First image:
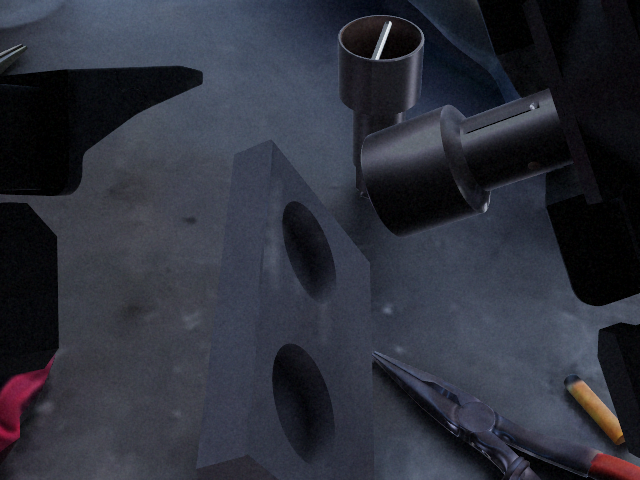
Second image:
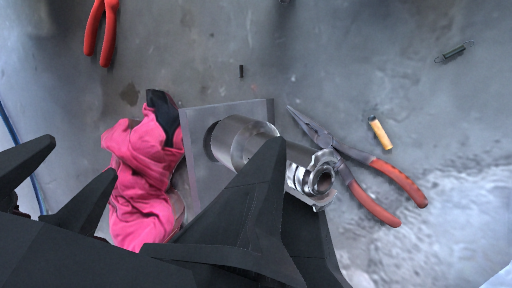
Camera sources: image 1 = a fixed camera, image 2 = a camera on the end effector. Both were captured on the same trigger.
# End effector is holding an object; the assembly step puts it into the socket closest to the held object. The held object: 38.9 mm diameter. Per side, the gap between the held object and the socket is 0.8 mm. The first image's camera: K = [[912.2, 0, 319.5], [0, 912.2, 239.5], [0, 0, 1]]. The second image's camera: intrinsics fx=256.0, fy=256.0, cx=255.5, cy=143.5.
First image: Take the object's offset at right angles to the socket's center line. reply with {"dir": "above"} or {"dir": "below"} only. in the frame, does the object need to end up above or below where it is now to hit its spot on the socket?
{"dir": "below"}

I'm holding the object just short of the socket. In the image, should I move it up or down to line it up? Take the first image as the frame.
down

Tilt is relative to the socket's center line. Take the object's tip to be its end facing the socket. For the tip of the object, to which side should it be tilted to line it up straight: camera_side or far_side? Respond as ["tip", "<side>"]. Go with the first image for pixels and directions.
["tip", "camera_side"]

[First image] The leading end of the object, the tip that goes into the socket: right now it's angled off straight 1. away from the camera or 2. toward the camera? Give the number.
1

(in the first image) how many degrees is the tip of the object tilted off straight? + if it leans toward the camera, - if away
-6°
